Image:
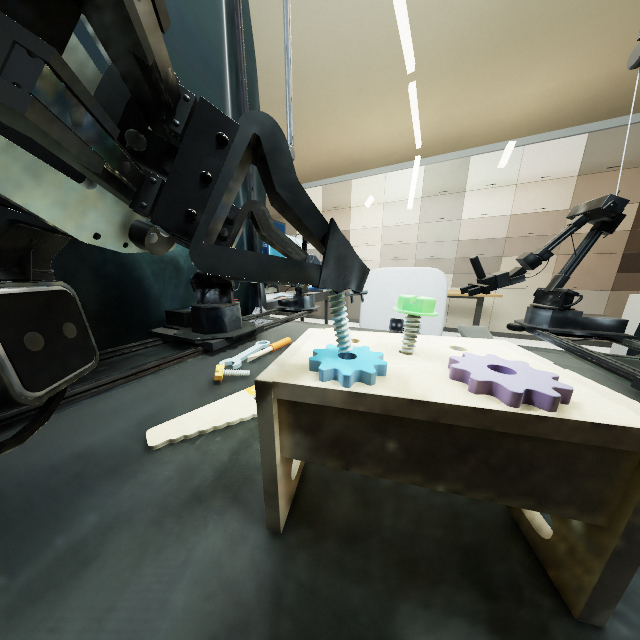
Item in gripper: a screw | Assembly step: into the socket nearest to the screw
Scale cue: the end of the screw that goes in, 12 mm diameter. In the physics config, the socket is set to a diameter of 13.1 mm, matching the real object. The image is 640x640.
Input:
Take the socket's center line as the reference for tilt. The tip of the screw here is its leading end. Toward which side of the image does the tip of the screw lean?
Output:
Right

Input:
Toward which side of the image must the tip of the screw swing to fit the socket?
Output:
Left

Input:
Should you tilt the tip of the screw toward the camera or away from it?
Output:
toward

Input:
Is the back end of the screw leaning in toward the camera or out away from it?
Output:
toward

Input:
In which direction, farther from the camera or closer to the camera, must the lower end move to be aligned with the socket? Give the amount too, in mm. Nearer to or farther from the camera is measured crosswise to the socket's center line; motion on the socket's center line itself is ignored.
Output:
Closer, 1.4 mm

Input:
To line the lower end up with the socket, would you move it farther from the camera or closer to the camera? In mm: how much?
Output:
Closer, 1.4 mm

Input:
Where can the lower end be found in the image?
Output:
(345, 350)

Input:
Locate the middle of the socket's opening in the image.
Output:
(347, 355)

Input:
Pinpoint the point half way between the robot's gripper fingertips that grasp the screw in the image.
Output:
(350, 287)

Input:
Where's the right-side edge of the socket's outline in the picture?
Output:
(357, 356)

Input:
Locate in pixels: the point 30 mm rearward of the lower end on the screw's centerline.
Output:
(338, 309)

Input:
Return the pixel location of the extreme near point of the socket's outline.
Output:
(347, 359)

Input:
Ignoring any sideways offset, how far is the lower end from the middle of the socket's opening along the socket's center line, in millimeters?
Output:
3.3 mm

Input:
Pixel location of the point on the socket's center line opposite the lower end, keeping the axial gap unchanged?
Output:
(347, 351)

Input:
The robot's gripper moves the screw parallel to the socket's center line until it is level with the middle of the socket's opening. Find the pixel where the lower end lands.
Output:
(345, 354)
